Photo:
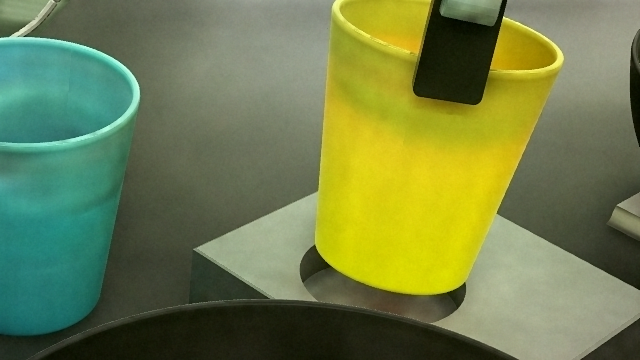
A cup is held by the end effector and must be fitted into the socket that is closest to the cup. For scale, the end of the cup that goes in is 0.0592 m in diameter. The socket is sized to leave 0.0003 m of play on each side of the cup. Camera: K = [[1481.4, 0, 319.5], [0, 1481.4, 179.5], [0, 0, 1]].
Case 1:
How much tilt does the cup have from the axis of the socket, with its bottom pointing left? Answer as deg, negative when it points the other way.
4
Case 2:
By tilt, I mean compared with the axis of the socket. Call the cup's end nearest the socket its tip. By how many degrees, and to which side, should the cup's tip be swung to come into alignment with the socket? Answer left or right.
4 degrees, right
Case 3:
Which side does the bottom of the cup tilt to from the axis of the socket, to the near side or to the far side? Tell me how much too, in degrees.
near side, 9 degrees
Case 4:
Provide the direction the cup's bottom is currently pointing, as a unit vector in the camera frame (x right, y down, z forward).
[-0.20, 0.91, 0.37]
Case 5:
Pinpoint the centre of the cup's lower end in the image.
(390, 259)
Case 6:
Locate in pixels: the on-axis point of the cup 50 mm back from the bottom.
(422, 129)
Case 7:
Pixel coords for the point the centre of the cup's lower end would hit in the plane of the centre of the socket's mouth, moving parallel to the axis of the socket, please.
(388, 273)
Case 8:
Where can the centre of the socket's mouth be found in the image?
(382, 277)
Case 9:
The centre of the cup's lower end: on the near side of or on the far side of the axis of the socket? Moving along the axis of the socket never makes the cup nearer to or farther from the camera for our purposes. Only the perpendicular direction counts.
far side
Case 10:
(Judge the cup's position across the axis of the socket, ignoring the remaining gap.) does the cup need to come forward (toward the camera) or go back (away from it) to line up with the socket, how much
forward, 3 mm
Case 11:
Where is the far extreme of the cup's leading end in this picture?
(394, 228)
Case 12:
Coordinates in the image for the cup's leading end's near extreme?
(386, 293)
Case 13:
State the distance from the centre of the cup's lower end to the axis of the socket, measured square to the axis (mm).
3 mm
